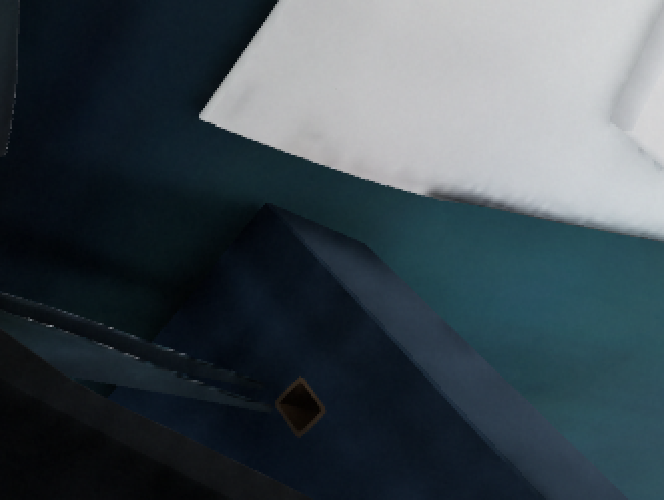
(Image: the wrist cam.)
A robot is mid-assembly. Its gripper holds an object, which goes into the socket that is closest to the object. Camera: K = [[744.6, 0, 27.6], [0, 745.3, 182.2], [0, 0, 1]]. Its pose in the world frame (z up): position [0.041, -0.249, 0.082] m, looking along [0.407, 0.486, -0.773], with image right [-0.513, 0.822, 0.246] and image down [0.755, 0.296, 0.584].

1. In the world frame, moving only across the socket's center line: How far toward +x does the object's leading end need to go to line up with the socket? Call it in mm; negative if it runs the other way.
-3
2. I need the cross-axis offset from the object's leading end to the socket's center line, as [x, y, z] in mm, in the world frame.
[-2.8, 0.0, 3.5]
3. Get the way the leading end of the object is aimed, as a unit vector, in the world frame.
[0.01, 1.00, 0.01]
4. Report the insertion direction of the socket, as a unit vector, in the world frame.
[0.00, 1.00, 0.00]
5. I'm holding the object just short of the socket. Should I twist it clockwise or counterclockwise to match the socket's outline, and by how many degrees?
Counterclockwise, 14 degrees.
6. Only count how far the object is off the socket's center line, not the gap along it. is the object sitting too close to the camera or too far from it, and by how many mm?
too far from the camera, 4 mm
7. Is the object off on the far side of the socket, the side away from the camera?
Yes
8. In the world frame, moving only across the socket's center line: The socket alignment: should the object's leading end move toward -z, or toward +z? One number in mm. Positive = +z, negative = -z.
4
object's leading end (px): (265, 396)
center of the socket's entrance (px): (299, 406)
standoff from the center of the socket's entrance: 2 mm
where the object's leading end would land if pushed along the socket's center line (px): (275, 399)
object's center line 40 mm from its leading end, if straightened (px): (51, 346)
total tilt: 1°
